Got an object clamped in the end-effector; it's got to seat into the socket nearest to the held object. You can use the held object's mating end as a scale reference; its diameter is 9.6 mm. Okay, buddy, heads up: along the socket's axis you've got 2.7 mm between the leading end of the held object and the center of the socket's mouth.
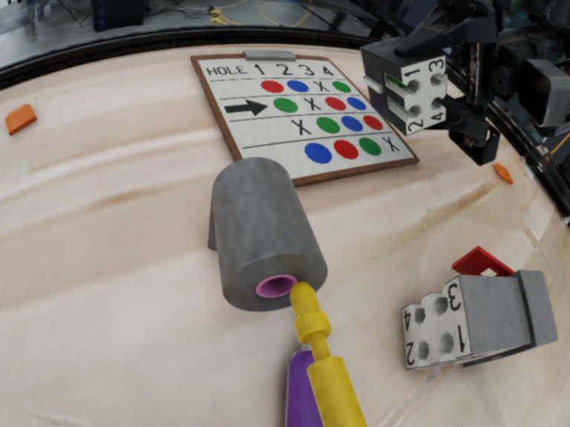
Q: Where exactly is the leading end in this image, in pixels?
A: x=299, y=286
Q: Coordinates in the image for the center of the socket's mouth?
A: x=276, y=286
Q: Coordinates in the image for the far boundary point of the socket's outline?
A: x=279, y=294
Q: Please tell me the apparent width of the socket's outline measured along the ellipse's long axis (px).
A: 35 px
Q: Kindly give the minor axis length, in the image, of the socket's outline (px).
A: 17 px
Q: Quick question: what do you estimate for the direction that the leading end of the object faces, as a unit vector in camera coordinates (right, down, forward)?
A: [-0.22, -0.63, 0.75]
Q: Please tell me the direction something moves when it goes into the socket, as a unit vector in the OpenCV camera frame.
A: [-0.24, -0.69, 0.69]
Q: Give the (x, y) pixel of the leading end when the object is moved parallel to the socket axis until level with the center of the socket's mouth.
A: x=297, y=279
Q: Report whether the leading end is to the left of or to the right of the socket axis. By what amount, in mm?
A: right, 7 mm
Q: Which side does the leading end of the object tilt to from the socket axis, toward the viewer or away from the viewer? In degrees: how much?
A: away, 5°
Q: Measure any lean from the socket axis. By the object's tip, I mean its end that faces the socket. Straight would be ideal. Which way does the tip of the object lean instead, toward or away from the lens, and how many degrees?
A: Away from the lens, 5°
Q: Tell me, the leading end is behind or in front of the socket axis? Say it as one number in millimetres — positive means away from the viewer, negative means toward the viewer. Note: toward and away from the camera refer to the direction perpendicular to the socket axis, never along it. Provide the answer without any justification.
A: -1
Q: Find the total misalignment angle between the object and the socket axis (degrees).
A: 5°
